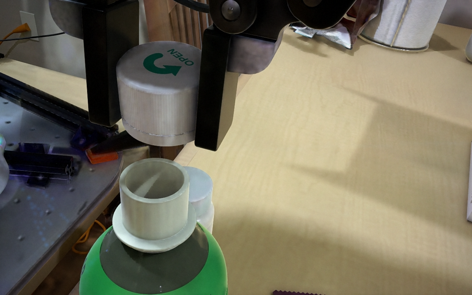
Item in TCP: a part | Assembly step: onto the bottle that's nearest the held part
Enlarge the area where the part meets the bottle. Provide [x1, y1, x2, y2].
[50, 40, 290, 280]
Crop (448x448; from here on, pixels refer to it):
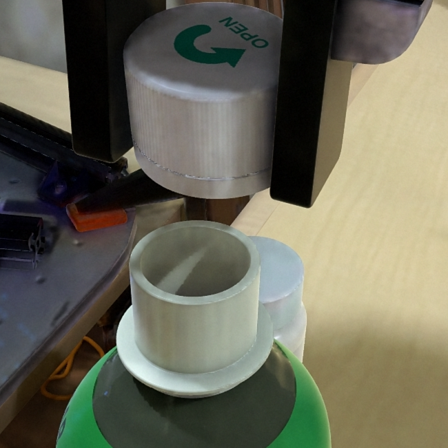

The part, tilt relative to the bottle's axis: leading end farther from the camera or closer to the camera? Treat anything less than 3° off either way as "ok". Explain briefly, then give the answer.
If it were straight, the part would be seen about 58° from end-on
It's seen about 51° from end-on
Its tail end leans 58 - 51 = 7° closer to the camera, so its leading end points farther from the camera
Final answer: farther

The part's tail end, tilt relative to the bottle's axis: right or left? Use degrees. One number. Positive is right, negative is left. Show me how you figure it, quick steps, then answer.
Leading end at (220, 142)
20 mm back along its center line: (215, 48)
If it were straight, that would be at (222, 40)
The difference has a component of 6.6 px left
At about 6.11 px/mm, that's 6.6 / 6.11 = 1.1 mm
Its tail end leans asin(1.1 / 20) = 3° that way, so its leading end points right
Final answer: -3

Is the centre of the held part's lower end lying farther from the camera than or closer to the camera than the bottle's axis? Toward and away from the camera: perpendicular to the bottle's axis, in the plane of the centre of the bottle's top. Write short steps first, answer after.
Leading end at (220, 142), bottle at (196, 258)
Gap along the axis ≈ 23.7 mm
Pushed straight on, it lands at (219, 242)
Its miss has a component of 16.3 px farther from the camera
Scale that way ≈ 3.23 px/mm
Offset = 16.3 / 3.23 = 5.0 mm
Final answer: farther
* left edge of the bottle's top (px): (128, 259)
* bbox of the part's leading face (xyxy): [134, 93, 304, 199]
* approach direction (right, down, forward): [-0.11, 0.81, 0.58]
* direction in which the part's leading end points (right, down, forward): [-0.08, 0.72, 0.69]
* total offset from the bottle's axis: 6.8 mm
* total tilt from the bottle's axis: 8°
